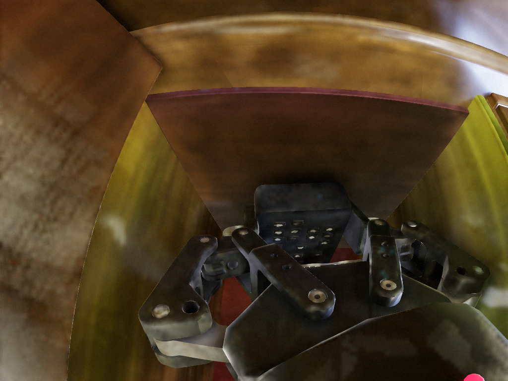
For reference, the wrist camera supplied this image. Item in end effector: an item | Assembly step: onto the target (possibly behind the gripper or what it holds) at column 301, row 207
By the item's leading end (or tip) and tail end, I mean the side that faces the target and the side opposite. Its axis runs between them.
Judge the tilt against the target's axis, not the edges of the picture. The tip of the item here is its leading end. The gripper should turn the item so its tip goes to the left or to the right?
So the tip goes to the right.

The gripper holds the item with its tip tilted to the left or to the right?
The tip is tilted to the left.

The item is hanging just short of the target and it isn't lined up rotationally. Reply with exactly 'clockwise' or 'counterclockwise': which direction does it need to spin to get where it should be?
counterclockwise

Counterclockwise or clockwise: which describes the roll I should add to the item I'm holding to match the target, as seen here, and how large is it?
Counterclockwise, 5°.

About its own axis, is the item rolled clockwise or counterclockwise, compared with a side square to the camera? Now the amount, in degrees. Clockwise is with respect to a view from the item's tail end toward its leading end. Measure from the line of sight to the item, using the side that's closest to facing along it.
Clockwise, 10°

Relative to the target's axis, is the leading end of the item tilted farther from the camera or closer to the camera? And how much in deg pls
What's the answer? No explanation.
Farther, 14°

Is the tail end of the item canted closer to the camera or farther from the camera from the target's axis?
Closer

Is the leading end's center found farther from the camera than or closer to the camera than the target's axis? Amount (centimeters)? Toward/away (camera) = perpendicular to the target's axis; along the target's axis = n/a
Farther, 1.2 cm

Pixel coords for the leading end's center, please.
[290, 239]

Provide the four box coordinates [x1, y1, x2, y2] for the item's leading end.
[255, 180, 343, 274]

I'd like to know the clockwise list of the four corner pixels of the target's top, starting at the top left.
[143, 99], [471, 112], [358, 248], [229, 243]

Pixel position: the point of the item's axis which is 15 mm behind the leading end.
[292, 255]

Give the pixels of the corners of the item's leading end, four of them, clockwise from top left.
[255, 183], [343, 180], [309, 271], [256, 274]

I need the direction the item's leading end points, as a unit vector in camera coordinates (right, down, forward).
[-0.04, -0.73, 0.68]

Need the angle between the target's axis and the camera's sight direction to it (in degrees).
66°

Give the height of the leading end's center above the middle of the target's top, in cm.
2.3 cm

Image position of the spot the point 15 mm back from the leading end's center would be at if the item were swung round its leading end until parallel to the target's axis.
[289, 257]

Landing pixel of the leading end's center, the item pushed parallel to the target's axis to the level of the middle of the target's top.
[291, 213]

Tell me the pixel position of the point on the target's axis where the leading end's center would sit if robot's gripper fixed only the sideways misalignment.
[300, 235]
